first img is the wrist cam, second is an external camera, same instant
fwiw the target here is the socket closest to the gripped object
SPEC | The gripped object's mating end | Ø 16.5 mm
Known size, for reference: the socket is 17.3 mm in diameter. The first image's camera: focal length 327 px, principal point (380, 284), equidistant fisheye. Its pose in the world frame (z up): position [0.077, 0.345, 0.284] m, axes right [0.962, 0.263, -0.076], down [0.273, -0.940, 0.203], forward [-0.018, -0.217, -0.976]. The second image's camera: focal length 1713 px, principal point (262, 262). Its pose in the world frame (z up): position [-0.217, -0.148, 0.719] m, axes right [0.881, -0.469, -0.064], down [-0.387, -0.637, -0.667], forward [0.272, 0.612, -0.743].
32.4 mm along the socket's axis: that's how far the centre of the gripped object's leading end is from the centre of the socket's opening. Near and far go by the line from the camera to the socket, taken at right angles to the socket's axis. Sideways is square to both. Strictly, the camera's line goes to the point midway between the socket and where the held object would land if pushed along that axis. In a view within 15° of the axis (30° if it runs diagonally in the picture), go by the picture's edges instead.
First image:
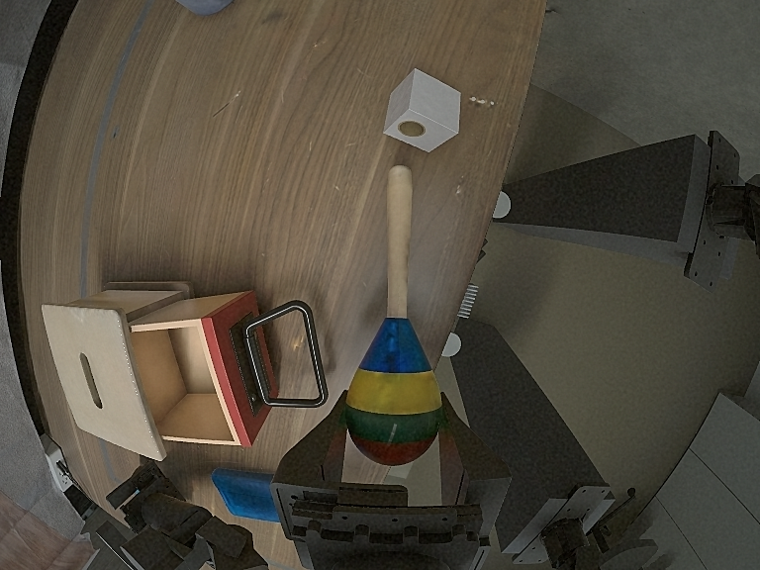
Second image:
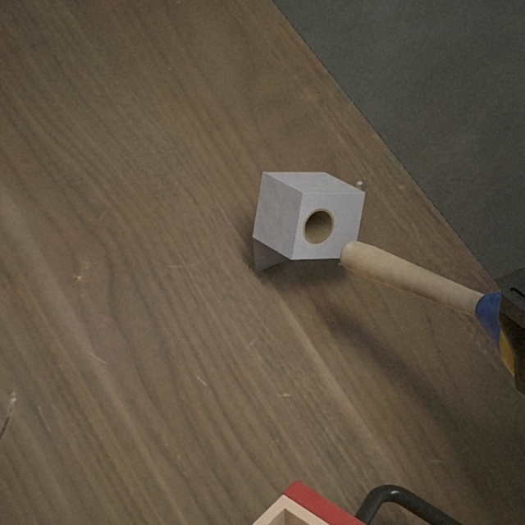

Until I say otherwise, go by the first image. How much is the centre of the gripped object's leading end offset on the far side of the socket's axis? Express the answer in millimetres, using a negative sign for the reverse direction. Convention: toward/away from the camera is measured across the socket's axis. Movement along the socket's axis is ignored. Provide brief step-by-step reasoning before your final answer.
The first image: leading end at (400, 168), socket at (411, 128)
The second image: leading end at (348, 253), socket at (318, 226)
Let g be the gap along the axis, d the offset away from the first image's camera, and s the offset to the right in the first image
s ≈ -3.8 mm
In the first image it looks 28.1 mm out along the axis: 0.81 g + 0.58 d + 0.01 s = 28.1
In the second image it looks 4.9 mm across the axis (down is positive): 0.64 d - 0.77 s = 4.9
Solving: g = 32.5 mm, d = 3.1 mm
Answer: +3.1

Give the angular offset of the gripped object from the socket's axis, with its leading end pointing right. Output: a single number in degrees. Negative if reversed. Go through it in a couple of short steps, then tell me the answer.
Leading end at (400, 168)
50 mm back along its center line: (398, 239)
If it were straight, that would be at (389, 237)
The difference has a component of 9.6 px right
At about 1.59 px/mm, that's 9.6 / 1.59 = 6.0 mm
Its rear end leans asin(6.0 / 50) = 7° that way, so its leading end points left
Answer: -7

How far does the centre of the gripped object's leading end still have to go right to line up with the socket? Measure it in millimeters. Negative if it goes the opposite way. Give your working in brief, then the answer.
Leading end at (400, 168), socket at (411, 128)
Gap along the axis ≈ 32.4 mm
Pushed straight in, it lands at (405, 130)
Its miss has a component of 5.4 px left
Scale that way ≈ 1.41 px/mm
Offset = 5.4 / 1.41 = 3.8 mm
Answer: +3.8

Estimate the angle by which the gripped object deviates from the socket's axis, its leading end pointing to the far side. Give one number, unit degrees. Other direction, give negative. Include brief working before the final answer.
If it were straight, the gripped object would be seen about 62° from end-on
It's seen about 62° from end-on
Its rear end leans 62 - 62 = 0°
Answer: 0
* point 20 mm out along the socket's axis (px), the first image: (408, 151)
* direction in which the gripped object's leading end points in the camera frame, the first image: [0.03, -0.99, 0.13]
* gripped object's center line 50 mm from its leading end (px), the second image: (414, 280)
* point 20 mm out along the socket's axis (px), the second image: (339, 237)
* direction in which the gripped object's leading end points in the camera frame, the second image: [-0.62, -0.27, 0.74]
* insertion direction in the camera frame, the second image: [-0.52, -0.32, 0.79]
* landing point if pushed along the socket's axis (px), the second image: (313, 234)

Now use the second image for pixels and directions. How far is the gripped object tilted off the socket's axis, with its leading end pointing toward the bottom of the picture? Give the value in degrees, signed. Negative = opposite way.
+5

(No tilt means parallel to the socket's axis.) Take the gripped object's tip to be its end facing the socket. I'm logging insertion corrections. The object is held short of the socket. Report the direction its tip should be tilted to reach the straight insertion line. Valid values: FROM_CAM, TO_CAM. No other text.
FROM_CAM
